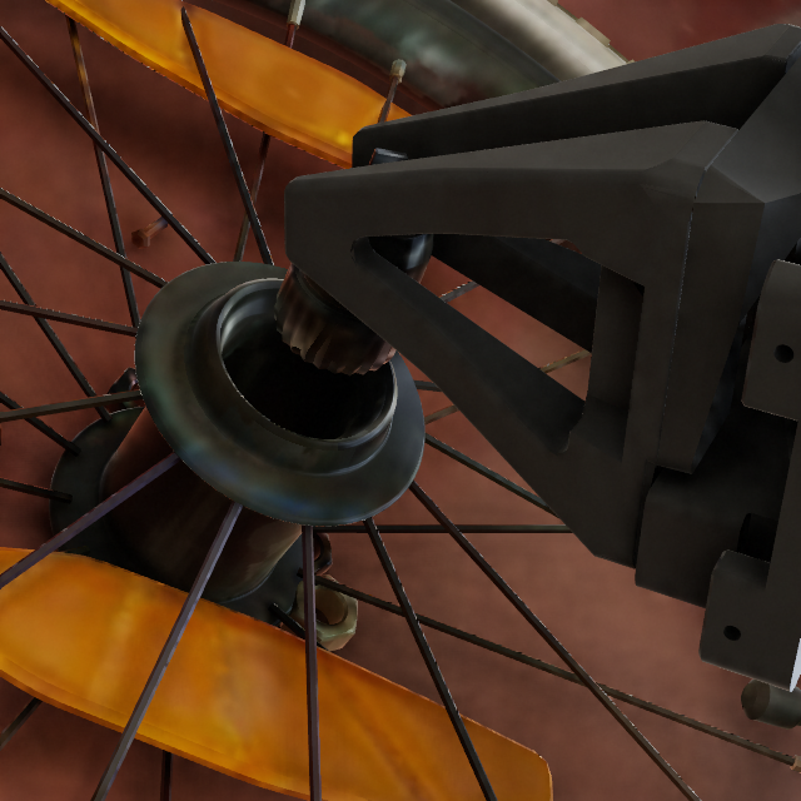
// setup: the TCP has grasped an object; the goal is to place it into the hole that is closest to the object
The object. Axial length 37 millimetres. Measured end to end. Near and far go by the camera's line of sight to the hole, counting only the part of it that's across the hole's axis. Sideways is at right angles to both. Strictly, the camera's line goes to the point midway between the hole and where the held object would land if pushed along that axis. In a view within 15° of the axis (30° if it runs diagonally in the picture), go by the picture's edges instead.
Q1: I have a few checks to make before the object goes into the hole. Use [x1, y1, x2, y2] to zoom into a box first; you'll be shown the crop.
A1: [120, 170, 490, 540]
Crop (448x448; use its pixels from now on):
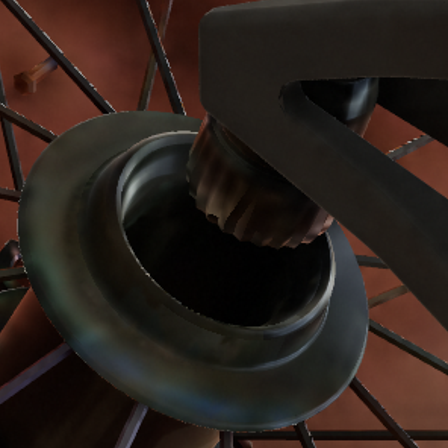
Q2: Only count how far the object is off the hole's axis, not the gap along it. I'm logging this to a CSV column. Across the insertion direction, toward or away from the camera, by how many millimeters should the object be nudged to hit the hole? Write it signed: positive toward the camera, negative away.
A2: 3.1
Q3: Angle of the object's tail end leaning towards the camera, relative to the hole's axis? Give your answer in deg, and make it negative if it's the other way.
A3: -3.6
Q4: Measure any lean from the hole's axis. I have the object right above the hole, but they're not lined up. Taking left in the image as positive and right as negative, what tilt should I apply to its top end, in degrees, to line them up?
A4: -11.1°
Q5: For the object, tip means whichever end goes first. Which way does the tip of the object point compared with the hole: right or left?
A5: Right
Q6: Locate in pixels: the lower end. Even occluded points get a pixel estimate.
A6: (256, 199)
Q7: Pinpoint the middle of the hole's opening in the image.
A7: (225, 229)
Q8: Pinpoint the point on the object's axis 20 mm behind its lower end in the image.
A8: (298, 99)
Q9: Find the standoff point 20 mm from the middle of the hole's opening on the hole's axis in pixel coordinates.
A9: (284, 151)
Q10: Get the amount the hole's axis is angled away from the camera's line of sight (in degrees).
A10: 45.1 deg
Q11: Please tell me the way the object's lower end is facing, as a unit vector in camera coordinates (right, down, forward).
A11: [-0.32, 0.69, 0.65]
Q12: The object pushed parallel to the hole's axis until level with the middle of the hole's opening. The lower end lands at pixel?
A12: (239, 222)
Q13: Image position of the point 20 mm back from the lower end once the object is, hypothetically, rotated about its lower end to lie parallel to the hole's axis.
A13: (317, 118)
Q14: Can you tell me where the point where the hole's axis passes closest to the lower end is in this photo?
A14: (242, 206)
